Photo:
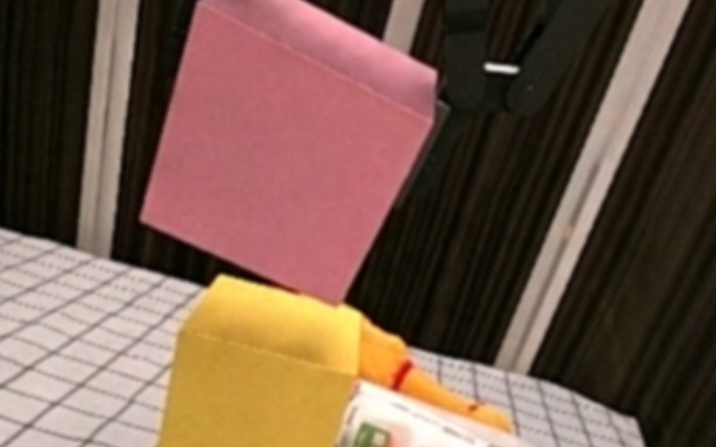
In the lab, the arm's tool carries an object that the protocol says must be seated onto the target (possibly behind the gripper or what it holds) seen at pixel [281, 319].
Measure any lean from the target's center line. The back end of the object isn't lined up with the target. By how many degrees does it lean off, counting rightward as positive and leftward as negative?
+8°
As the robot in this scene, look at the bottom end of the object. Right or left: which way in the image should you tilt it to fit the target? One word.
right
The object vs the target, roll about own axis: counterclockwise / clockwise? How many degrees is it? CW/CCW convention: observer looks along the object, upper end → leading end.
clockwise, 1°
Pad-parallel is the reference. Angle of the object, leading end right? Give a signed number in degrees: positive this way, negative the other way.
0
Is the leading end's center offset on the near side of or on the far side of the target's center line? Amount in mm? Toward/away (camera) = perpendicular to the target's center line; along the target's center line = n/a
Hard to tell from this view: somewhere between 25.0 mm to the near side and 15.0 mm to the near side. I'd look again from closer, or from another side.
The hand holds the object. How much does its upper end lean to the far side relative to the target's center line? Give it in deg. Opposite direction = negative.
-13
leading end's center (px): (265, 224)
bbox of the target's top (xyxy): [176, 273, 361, 375]
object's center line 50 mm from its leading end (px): (315, 99)
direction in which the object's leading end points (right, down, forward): [-0.42, 0.72, 0.55]
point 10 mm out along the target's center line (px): (286, 297)
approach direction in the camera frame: [-0.28, 0.88, 0.38]
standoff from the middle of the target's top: 43.7 mm
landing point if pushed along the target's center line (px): (242, 328)
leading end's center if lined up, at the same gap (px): (305, 222)
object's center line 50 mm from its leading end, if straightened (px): (297, 85)
